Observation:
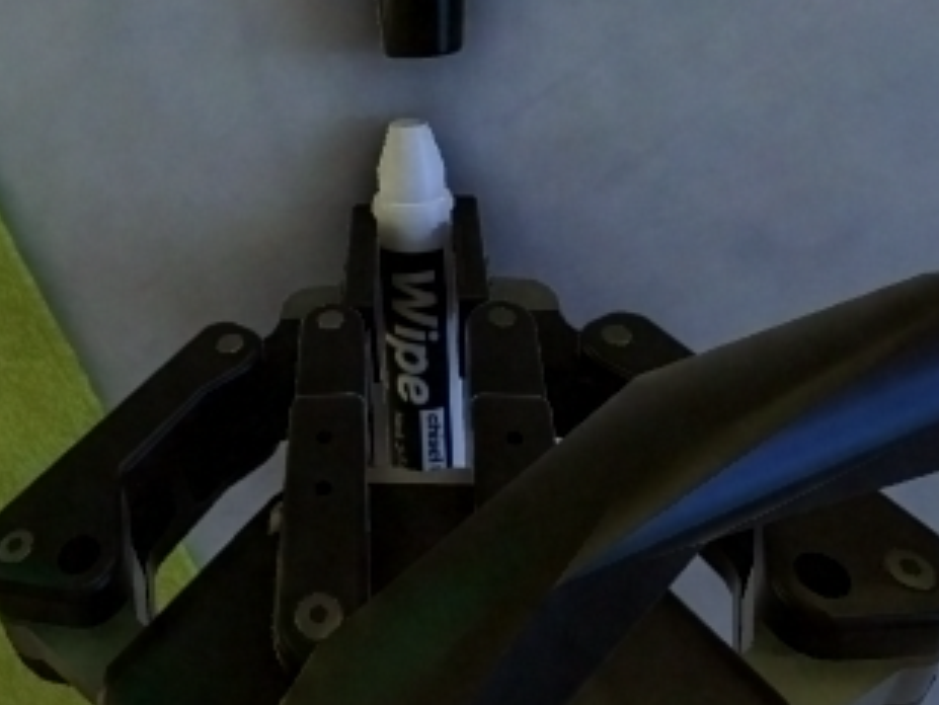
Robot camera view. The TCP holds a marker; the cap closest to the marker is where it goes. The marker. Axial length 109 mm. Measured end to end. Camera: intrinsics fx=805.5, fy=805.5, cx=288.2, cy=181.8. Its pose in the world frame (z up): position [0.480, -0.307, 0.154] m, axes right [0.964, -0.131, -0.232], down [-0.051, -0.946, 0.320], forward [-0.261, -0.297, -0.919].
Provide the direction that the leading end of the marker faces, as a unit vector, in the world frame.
[0.03, 1.00, -0.02]
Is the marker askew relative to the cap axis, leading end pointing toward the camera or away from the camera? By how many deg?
1.1° away
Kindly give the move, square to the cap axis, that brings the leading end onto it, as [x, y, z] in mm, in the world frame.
[4.1, -0.1, 1.9]
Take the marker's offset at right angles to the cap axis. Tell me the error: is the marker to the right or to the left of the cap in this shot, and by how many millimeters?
To the left, 3.9 millimeters
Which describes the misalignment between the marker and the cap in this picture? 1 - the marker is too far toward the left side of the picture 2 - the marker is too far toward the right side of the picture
1
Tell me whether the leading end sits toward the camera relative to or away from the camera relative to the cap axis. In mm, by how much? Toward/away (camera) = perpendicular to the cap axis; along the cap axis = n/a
Hard to tell from this view: probably between 1.0 mm toward and 15.0 mm away. I'd look again from closer, or from another side.
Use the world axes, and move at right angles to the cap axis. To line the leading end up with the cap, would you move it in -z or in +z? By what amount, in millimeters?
Unclear from this view: probably between 10.0 mm -z and 5.0 mm +z. A closer look or another angle would help.
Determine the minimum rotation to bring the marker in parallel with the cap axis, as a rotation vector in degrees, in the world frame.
[1, 0, 0]
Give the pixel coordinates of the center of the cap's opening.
[423, 51]
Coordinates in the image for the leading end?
[408, 122]
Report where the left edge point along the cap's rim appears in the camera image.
[387, 54]
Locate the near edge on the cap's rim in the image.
[423, 57]
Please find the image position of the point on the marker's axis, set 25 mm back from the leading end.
[414, 230]
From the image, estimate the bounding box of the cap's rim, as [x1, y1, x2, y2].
[387, 45, 459, 58]
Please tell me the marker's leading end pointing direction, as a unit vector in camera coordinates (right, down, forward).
[-0.09, -0.95, -0.29]
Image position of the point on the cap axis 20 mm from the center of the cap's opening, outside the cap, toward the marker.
[428, 143]
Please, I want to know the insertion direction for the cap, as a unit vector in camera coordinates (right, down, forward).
[-0.10, -0.95, -0.31]
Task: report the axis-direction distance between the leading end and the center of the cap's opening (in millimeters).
15.7
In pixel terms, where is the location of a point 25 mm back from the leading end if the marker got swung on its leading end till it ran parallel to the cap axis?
[415, 229]
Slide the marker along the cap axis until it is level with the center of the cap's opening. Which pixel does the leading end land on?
[404, 51]
